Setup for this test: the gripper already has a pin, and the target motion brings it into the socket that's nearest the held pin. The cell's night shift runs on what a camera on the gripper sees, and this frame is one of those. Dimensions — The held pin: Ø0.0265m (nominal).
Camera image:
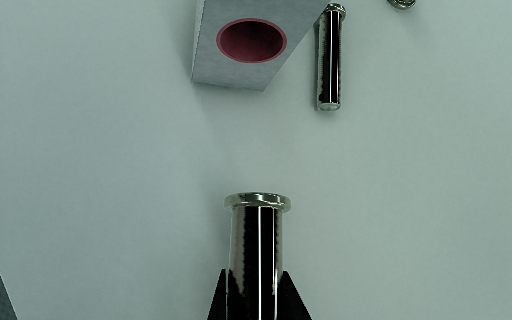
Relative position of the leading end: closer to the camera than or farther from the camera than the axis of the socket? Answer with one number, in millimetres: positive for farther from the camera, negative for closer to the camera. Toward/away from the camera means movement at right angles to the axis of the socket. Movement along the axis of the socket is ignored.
+4

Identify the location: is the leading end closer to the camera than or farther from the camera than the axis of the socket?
farther

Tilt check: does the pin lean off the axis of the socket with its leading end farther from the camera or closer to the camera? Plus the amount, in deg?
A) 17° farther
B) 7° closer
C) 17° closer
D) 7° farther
D

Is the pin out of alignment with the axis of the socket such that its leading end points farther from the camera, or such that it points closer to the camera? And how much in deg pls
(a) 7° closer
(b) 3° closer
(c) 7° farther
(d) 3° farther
c

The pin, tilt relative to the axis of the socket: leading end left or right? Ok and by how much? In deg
1° right

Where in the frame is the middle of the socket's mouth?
(251, 43)

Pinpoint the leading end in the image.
(257, 199)

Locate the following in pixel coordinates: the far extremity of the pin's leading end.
(256, 205)

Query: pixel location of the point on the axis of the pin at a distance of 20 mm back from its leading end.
(256, 252)

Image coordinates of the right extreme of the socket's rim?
(283, 44)

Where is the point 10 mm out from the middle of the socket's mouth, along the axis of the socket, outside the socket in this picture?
(251, 64)

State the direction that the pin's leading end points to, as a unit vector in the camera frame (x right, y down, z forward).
[0.03, -0.94, 0.34]

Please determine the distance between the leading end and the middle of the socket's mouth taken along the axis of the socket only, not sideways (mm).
66

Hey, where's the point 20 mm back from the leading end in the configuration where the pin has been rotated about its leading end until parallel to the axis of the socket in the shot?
(256, 252)

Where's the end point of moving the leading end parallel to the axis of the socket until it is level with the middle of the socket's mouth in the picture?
(258, 50)
